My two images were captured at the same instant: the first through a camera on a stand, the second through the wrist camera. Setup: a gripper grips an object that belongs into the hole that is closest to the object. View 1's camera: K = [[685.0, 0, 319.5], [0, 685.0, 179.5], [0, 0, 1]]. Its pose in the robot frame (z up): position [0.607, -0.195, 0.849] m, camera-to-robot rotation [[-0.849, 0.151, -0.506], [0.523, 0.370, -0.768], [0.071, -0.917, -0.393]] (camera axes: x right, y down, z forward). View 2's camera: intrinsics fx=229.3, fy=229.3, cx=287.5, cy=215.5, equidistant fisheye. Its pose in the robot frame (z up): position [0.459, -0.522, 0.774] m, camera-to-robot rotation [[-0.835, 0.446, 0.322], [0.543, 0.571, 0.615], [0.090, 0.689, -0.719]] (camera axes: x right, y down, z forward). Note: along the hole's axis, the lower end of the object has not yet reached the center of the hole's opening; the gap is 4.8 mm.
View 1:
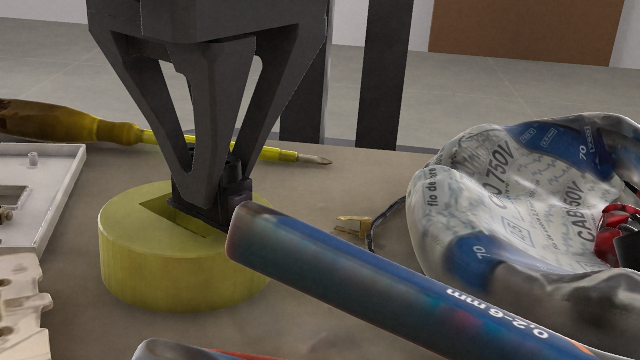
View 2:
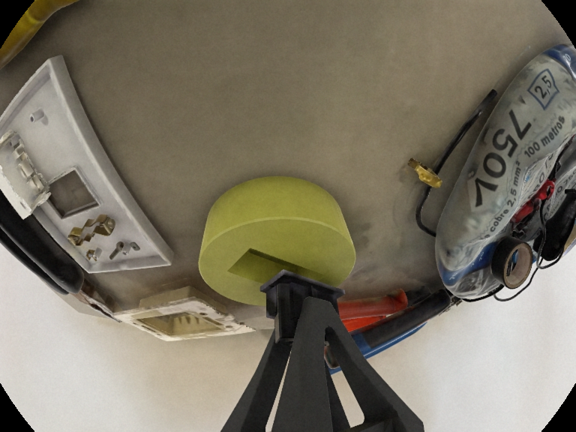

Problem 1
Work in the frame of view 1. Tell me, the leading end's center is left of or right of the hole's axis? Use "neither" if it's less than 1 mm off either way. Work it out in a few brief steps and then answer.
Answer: Leading end at (214, 213), hole at (188, 212)
Gap along the axis ≈ 4.8 mm
Pushed straight in, it lands at (214, 223)
Its miss has a component of 25.4 px right
Scale that way ≈ 2.4 px/mm
Offset = 25.4 / 2.4 = 10.6 mm
So: right

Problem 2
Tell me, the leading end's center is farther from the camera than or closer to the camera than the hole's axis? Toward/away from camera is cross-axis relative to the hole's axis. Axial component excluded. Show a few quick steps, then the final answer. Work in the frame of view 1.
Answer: View 1: leading end at (214, 213), hole at (188, 212)
View 2: leading end at (304, 289), hole at (278, 274)
Let g be the gap along the axis, d the offset away from view 1's camera, and s the offset to the right in view 1
s ≈ 10.6 mm
In view 1 it looks -0.2 mm out along the axis: 0.9 g + 0.44 d - 0.01 s = -0.2
In view 2 it looks 8.2 mm out along the axis: 0.85 g - 0.52 d - 0.09 s = 8.2
Solving: g = 4.7 mm, d = -9.9 mm
So: closer
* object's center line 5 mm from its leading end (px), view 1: (214, 202)
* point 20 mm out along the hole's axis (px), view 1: (188, 169)
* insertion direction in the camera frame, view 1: [-0.07, 0.92, 0.39]
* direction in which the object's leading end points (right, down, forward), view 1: [-0.06, 0.92, 0.39]
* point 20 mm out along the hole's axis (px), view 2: (281, 314)
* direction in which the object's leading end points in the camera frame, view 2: [-0.08, -0.68, 0.72]
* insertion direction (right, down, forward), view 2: [-0.09, -0.69, 0.72]
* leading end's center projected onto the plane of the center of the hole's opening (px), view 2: (303, 281)
